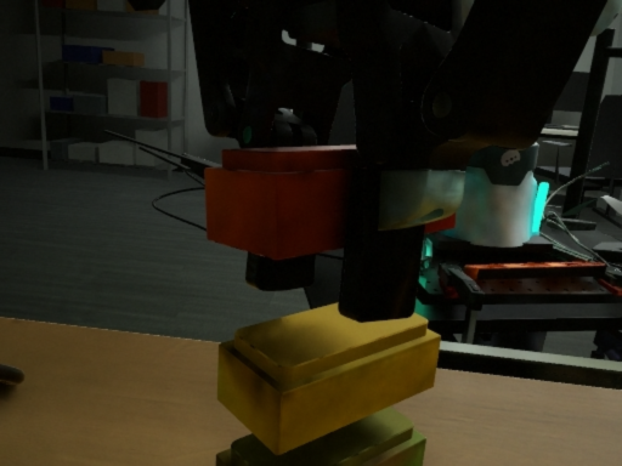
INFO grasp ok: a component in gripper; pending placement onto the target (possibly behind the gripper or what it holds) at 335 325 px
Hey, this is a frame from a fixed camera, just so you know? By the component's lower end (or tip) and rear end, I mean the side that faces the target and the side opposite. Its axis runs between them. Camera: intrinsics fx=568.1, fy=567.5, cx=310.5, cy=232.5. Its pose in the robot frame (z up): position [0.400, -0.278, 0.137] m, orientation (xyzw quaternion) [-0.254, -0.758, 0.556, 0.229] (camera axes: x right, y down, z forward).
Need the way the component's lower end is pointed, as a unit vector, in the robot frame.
[0.01, 0.13, -0.99]
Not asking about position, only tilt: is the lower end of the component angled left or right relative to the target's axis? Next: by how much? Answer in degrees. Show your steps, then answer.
Lower end at [336, 233]
20 mm back along its center line: [336, 161]
If it were straight, that would be at [342, 162]
The difference has a component of 6.0 px left
At about 3.73 px/mm, that's 6.0 / 3.73 = 1.6 mm
Its rear end leans asin(1.6 / 20) = 5° that way, so its lower end points right
=> Right, 5°
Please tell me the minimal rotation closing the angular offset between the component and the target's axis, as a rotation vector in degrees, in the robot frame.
[-7, 0, 0]
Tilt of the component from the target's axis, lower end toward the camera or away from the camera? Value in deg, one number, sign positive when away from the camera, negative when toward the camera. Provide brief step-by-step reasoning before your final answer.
If it were straight, the component would be seen about 74° from end-on
It's seen about 80° from end-on
Its rear end leans 80 - 74 = 6° away from the camera, so its lower end points toward the camera
=> -6
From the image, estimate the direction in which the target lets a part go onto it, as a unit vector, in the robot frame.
[0.00, 0.00, -1.00]
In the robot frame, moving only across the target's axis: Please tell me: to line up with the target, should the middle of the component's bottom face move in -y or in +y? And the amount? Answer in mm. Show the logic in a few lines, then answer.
Move right ≈ 1.9 mm, along [-0.72, 0.70, 0.00]
Move away from the camera ≈ 8.3 mm, along [-0.70, -0.72, 0.00]
y: 1.9 × 0.7 + 8.3 × -0.72 = -4.6 mm
=> -y, 4.6 mm
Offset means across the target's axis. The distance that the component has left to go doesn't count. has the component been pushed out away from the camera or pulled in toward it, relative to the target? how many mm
pulled in toward the camera, 8.3 mm
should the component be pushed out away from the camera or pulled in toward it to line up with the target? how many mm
pushed out away from the camera, 8.3 mm
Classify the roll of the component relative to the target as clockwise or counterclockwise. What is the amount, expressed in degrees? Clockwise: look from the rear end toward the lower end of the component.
0°
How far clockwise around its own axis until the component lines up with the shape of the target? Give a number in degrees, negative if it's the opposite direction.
0
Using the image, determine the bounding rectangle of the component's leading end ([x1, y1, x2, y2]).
[206, 216, 456, 260]
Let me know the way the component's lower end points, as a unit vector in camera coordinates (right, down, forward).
[0.01, 0.98, 0.18]
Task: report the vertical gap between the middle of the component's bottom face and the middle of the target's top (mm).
31.2 mm
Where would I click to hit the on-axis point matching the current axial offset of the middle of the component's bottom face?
[344, 226]
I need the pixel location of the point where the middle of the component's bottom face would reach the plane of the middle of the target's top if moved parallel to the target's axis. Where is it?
[328, 336]
